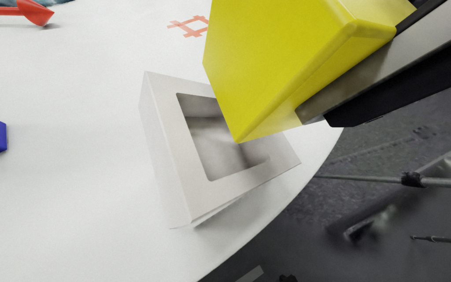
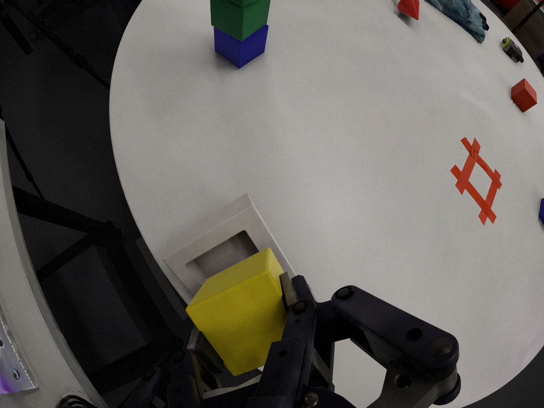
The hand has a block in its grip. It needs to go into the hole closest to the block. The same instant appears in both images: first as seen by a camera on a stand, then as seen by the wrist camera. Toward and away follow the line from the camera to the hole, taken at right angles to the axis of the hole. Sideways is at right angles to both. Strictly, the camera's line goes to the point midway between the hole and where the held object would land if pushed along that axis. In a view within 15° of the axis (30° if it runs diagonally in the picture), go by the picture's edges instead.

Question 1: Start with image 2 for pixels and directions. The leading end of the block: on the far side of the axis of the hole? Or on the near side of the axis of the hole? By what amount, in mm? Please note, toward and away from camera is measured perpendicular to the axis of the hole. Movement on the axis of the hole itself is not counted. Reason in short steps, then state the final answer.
Image 2: leading end at (255, 294), hole at (232, 272)
Image 1: leading end at (256, 95), hole at (228, 129)
Let g be the gap along the axis, d the offset away from image 2's camera, and s the offset to the right in image 2
s ≈ 12.0 mm
In image 2 it looks 17.1 mm out along the axis: 0.56 g + 0.83 d - 0.05 s = 17.1
In image 1 it looks 25.2 mm out along the axis: 0.78 g + 0.41 d + 0.47 s = 25.2
Solving: g = 21.5 mm, d = 6.8 mm
Answer: 6.8 mm to the far side
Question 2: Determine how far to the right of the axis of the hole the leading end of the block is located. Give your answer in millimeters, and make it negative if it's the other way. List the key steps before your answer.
Leading end at (255, 294), hole at (232, 272)
Gap along the axis ≈ 21.4 mm
Pushed straight in, it lands at (250, 276)
Its miss has a component of 16.3 px right
Scale that way ≈ 1.35 px/mm
Offset = 16.3 / 1.35 = 12.1 mm
Answer: +12.1
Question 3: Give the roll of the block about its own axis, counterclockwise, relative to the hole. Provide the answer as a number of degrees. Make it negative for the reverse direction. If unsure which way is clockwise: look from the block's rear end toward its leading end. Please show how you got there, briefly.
Across its leading end, its midline runs from (224, 308) to (287, 277)
Matched to the hole, that would run from (224, 309) to (287, 277)
So it's rolled about 1° clockwise
Answer: -1
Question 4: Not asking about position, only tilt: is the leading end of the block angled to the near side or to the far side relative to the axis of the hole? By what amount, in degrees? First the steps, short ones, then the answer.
Leading end at (255, 294)
30 mm back along its center line: (252, 313)
If it were straight, that would be at (264, 324)
The difference has a component of 10.8 px to the near side
At about 1.19 px/mm, that's 10.8 / 1.19 = 9.1 mm
Its rear end leans asin(9.1 / 30) = 18° that way, so its leading end points to the far side
Answer: 18° to the far side
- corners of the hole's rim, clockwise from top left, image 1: (175, 92), (239, 101), (271, 160), (208, 182)
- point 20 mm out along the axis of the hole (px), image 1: (250, 107)
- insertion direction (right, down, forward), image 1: [-0.54, 0.50, 0.68]
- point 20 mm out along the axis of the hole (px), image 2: (235, 289)
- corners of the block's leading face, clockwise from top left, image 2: (205, 279), (269, 245), (304, 307), (242, 335)
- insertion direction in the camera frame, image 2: [-0.23, -0.32, 0.92]
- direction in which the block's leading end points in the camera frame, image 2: [0.00, -0.06, 1.00]
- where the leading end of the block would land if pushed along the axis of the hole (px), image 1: (234, 118)
